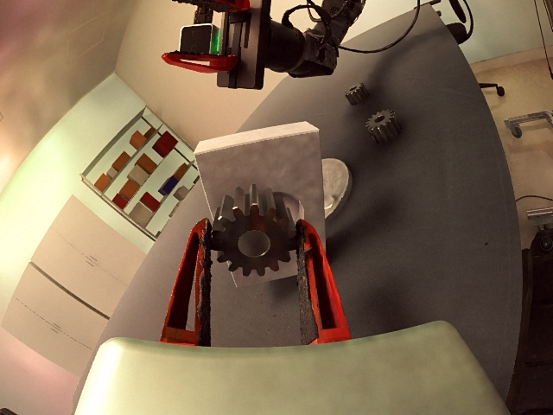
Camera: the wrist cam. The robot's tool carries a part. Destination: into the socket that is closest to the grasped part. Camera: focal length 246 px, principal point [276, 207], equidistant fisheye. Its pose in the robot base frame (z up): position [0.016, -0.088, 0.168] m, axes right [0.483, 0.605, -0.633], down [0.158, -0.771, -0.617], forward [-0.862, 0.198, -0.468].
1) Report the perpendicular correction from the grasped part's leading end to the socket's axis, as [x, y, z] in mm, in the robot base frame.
[-0.7, -1.5, -31.6]

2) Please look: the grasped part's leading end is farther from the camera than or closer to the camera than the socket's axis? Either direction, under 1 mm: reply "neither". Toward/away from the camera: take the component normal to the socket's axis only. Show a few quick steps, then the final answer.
Leading end at [253, 219], socket at [275, 218]
Gap along the axis ≈ 38.2 mm
Pushed straight in, it lands at [248, 190]
Its miss has a component of 34.0 px closer to the camera
Scale that way ≈ 1.2 px/mm
Offset = 34.0 / 1.2 = 28.3 mm
Final answer: Closer

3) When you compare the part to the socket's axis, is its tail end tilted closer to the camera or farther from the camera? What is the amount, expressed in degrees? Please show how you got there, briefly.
If it were straight, the part would be seen about 32° from end-on
It's seen about 29° from end-on
Its tail end leans 32 - 29 = 3° closer to the camera, so its leading end points farther from the camera
Final answer: Closer, 3 degrees

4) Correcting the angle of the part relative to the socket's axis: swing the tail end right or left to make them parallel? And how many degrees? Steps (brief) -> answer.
Leading end at [253, 219]
20 mm back along its center line: [253, 238]
If it were straight, that would be at [256, 240]
The difference has a component of 2.2 px left
At about 2.01 px/mm, that's 2.2 / 2.01 = 1.1 mm
Its tail end leans asin(1.1 / 20) = 3° that way, so its leading end points right
Final answer: Right, 3 degrees

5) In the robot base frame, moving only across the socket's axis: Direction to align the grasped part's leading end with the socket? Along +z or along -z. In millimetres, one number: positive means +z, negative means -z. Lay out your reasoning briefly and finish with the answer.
Move right ≈ 14.1 mm, along [0.38, 0.78, -0.49]
Move farther from the camera ≈ 28.3 mm, along [-0.22, -0.44, -0.87]
z: 14.1 × -0.49 + 28.3 × -0.87 = -31.5 mm
Final answer: -31.5

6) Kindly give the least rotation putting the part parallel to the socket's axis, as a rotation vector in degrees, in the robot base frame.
[2, 4, 1]

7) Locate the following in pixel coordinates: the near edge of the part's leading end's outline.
[243, 184]

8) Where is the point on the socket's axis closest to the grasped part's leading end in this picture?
[285, 250]
